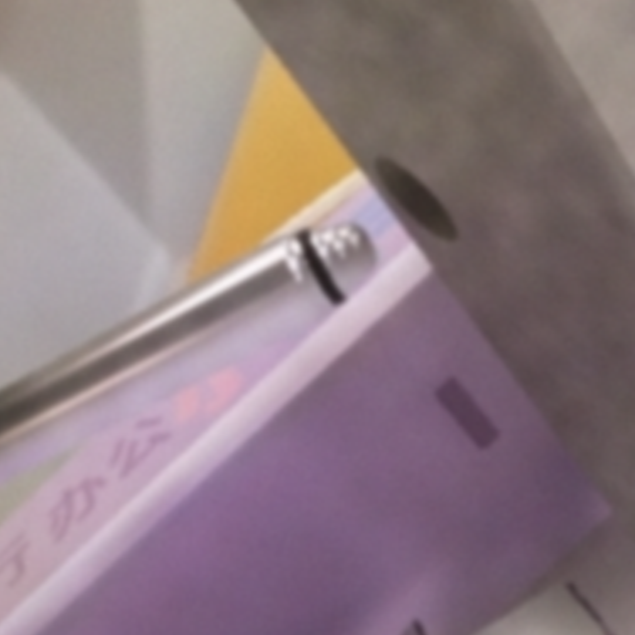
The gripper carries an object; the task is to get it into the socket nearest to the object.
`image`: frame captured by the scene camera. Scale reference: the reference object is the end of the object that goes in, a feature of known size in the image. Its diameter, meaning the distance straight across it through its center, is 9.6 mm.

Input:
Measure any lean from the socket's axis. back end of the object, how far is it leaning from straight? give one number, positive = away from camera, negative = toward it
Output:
+15.3°
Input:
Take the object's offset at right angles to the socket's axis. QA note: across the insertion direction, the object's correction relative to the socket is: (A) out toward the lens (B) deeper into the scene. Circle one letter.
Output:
A
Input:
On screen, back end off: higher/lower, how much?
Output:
Higher, 14.7°
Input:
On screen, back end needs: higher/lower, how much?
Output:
Lower, 14.7°
